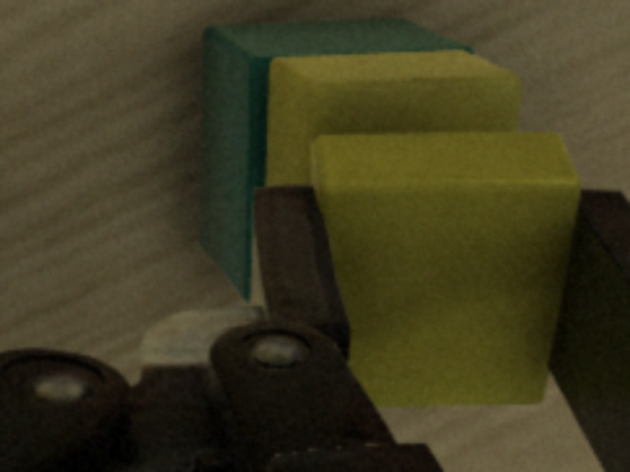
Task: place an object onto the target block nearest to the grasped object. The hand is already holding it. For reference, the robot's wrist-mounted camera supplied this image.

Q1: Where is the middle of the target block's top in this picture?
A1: (413, 207)

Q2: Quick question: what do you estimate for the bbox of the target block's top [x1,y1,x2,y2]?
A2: [300, 73, 526, 339]

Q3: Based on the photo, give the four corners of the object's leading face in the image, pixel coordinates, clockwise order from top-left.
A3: (311, 130), (560, 127), (525, 346), (299, 351)

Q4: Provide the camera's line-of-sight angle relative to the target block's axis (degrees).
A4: 30

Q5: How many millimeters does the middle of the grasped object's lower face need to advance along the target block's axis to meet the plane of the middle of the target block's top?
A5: 9 mm

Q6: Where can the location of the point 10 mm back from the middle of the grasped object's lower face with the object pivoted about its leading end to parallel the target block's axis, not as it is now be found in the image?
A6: (460, 273)

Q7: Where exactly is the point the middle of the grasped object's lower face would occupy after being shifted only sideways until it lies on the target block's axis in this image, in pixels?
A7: (443, 229)

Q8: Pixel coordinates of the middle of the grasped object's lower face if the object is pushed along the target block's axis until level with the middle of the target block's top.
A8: (394, 221)

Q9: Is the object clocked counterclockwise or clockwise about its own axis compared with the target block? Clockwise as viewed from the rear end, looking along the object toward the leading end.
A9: Counterclockwise

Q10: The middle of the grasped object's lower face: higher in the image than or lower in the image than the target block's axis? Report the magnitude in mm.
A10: 2 mm lower

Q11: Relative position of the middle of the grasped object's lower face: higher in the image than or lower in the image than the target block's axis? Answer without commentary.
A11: Lower

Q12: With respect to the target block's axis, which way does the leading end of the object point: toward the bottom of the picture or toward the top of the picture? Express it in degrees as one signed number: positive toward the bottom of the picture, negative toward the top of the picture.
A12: -18

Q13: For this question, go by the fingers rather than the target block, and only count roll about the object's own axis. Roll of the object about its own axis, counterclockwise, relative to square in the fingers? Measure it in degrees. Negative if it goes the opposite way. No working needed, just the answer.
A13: 1

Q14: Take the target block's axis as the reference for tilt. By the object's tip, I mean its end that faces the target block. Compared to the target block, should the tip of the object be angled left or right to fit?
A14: Left.
